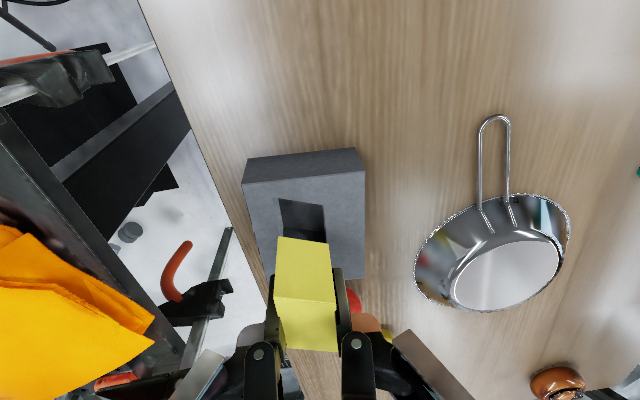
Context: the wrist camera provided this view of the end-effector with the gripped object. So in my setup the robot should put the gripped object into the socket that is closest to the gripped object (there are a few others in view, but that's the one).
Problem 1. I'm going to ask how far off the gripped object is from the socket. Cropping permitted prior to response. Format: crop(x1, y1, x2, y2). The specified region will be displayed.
crop(180, 170, 380, 370)
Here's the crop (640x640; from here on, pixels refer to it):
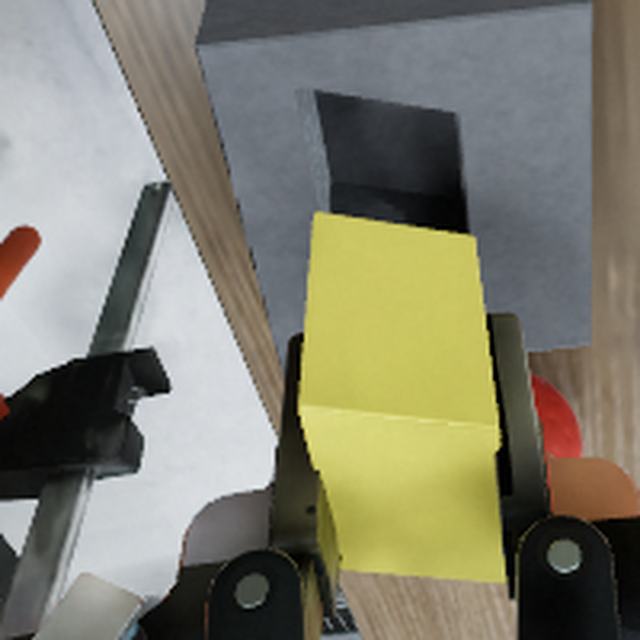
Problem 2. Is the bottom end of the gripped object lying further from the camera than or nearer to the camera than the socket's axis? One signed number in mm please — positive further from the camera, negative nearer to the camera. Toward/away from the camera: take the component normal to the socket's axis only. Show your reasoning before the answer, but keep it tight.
Leading end at (407, 303), socket at (390, 187)
Gap along the axis ≈ 23.5 mm
Pushed straight in, it lands at (401, 217)
Its miss has a component of 31.4 px further from the camera
Scale that way ≈ 3.87 px/mm
Offset = 31.4 / 3.87 = 8.1 mm
=> 8.1
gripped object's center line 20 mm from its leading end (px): (410, 392)
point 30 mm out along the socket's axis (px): (396, 298)
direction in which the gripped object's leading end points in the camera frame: [-0.06, -0.55, 0.83]
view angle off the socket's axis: 39 degrees
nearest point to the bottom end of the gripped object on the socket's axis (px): (394, 271)
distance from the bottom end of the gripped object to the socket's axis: 8.3 mm
